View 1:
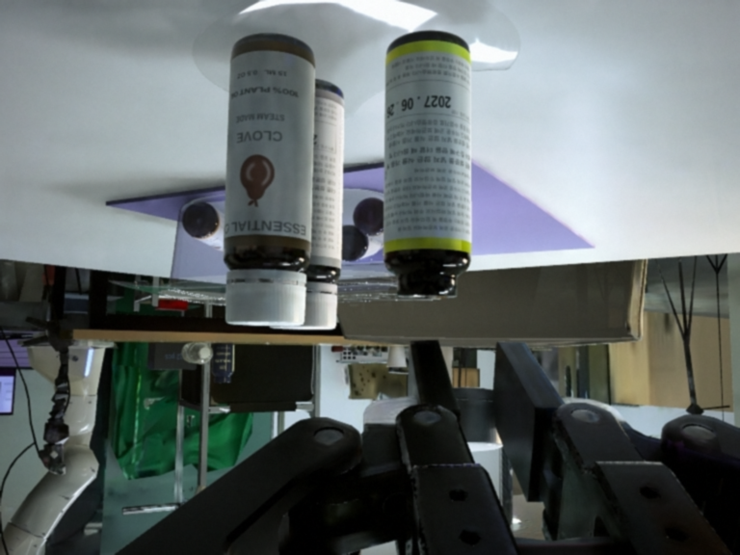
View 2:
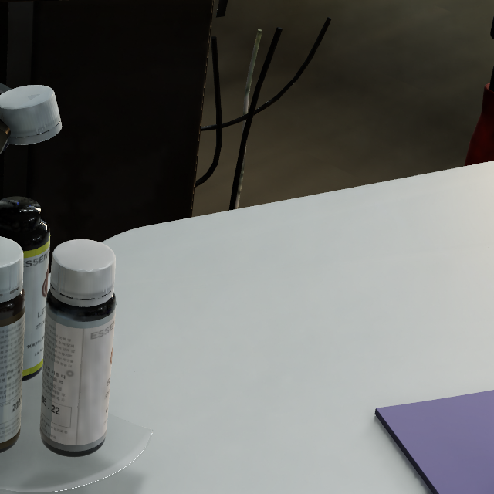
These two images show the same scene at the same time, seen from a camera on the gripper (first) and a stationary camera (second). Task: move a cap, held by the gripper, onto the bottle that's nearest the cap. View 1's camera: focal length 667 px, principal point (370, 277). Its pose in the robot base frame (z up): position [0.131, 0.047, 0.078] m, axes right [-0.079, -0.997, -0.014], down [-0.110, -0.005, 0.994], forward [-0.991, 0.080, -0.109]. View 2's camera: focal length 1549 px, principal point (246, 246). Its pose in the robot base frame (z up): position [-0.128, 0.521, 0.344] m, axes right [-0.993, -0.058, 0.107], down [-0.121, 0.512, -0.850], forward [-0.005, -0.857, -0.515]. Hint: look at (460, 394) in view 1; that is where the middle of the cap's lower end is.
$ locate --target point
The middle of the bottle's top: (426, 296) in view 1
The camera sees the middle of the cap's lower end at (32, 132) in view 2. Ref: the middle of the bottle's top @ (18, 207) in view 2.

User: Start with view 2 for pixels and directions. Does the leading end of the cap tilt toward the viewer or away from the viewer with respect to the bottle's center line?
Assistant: toward
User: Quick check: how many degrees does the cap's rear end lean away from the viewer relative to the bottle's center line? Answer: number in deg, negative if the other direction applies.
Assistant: 4
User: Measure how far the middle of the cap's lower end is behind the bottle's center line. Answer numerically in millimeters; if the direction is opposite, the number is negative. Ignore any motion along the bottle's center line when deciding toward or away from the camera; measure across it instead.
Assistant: 8.4
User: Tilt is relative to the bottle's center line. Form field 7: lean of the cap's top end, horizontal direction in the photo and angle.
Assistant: Left, 13°
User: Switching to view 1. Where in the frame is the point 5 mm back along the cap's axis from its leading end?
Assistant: (460, 413)
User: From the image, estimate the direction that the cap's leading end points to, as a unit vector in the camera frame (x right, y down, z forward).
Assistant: [0.00, -0.94, 0.35]
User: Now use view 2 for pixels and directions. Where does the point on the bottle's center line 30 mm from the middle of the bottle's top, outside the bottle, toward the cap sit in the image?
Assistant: (20, 132)
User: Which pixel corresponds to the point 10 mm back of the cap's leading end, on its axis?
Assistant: (26, 106)
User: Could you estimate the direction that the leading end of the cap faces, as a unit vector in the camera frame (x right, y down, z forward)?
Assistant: [0.13, 0.87, 0.47]
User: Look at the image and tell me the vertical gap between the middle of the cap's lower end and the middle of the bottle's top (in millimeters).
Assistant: 26.1
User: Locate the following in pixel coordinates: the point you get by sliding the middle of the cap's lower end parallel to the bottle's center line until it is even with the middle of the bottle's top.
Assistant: (29, 196)
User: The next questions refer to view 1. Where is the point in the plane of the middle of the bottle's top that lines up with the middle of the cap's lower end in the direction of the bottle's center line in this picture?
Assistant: (459, 297)
